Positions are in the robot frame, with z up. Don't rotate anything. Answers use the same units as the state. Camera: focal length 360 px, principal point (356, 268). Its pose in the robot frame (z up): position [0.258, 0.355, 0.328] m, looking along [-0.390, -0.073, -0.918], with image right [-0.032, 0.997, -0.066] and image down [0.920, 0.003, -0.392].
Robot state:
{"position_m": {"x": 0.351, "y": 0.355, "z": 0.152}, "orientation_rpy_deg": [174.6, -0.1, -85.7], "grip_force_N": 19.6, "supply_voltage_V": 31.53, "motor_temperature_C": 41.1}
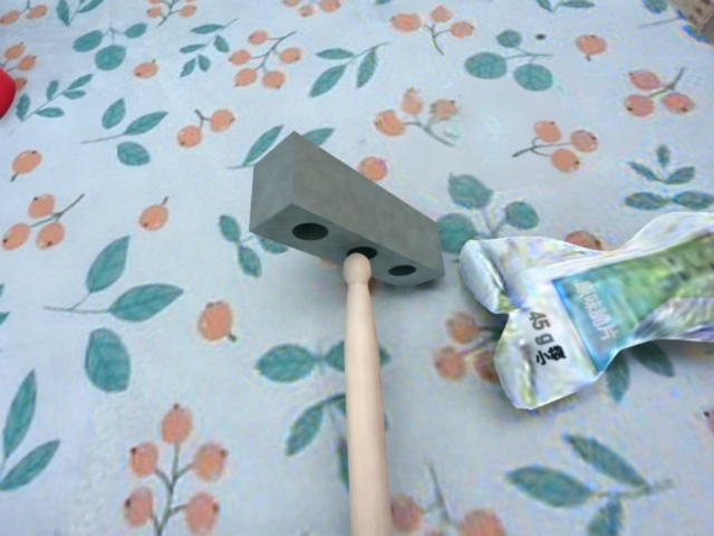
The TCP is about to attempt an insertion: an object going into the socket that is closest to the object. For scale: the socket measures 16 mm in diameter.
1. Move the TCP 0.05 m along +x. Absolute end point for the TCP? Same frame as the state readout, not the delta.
{"x": 0.401, "y": 0.355, "z": 0.152}
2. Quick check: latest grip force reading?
19.6 N
